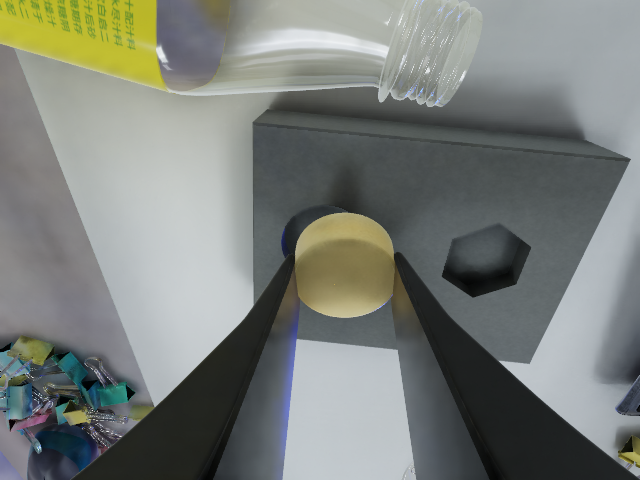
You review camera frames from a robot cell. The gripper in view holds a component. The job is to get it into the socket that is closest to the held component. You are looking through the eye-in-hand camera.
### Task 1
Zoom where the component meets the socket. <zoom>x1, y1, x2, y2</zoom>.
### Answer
<zoom>220, 80, 470, 330</zoom>
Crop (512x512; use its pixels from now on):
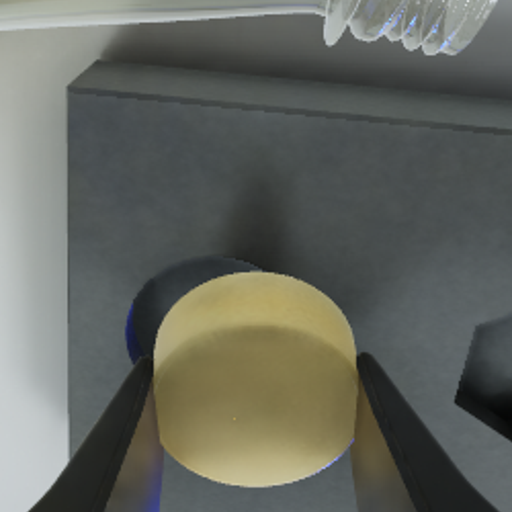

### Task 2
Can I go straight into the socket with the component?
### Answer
Not yet. Tilt the component's tail end 7° closer to the camera, pivoting on its leading end. Move the component 6.9 mm left and 6.8 mm farther from the camera. Then slide it straight in.

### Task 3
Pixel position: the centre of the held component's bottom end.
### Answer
[254, 356]

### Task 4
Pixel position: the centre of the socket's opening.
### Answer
[215, 339]

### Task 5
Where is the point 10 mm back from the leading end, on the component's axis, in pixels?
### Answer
[254, 396]

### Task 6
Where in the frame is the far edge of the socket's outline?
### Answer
[211, 414]

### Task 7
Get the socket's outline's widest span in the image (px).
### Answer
180

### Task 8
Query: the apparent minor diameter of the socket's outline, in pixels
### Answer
156

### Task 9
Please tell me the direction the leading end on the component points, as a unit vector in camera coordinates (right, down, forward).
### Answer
[0.04, -0.58, 0.82]

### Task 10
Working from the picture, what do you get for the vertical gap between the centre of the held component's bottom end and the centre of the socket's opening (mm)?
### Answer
16.7

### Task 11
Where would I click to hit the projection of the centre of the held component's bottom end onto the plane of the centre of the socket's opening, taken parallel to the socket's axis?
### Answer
[254, 309]

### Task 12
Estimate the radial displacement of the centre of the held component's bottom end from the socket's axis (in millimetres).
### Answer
9.7
